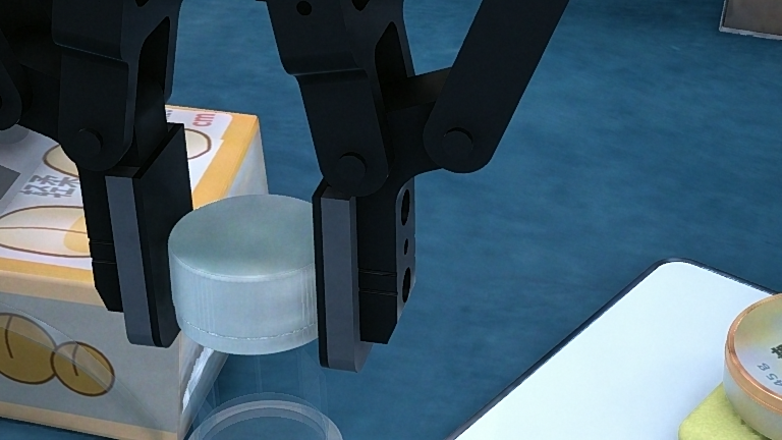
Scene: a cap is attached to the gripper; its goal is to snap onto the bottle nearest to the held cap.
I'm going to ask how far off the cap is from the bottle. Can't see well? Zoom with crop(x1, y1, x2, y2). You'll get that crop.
crop(140, 150, 430, 440)
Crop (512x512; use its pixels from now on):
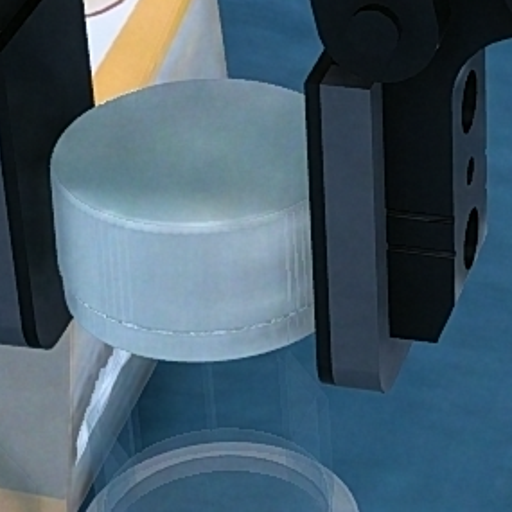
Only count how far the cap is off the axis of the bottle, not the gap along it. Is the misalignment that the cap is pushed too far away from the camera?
Yes
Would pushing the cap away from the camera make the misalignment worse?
Yes
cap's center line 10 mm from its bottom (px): (204, 201)
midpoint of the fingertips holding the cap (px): (206, 272)
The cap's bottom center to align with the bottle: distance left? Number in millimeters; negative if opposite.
1.4
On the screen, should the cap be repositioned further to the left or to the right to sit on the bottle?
It should be repositioned further to the left.
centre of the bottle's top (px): (207, 407)
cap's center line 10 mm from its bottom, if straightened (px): (202, 203)
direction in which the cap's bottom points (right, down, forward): [0.02, 0.87, 0.50]
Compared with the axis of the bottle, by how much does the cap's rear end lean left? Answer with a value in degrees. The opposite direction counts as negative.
-1.1
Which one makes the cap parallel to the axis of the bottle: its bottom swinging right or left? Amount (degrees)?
1.1° right
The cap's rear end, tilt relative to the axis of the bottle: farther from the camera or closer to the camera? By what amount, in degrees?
2.8° farther
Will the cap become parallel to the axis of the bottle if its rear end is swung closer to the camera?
yes
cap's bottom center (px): (209, 282)
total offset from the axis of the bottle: 3.7 mm
